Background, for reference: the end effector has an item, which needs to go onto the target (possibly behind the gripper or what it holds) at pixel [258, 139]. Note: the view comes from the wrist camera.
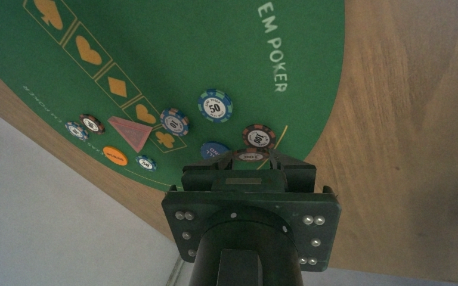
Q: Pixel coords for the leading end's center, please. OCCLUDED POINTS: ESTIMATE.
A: (250, 154)

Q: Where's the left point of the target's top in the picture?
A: (242, 134)

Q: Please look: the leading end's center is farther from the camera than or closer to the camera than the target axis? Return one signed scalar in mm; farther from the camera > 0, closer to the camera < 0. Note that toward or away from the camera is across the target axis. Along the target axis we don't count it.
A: 0.7

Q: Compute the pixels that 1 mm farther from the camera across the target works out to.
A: 0.6

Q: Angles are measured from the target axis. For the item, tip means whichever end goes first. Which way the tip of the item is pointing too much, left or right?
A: It points too much to the left.

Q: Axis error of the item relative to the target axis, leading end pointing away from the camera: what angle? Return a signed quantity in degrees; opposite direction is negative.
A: -24

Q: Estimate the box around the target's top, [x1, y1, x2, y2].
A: [242, 125, 275, 151]

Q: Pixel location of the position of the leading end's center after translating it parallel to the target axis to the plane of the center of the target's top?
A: (255, 138)

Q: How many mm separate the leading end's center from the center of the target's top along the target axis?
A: 26.1 mm
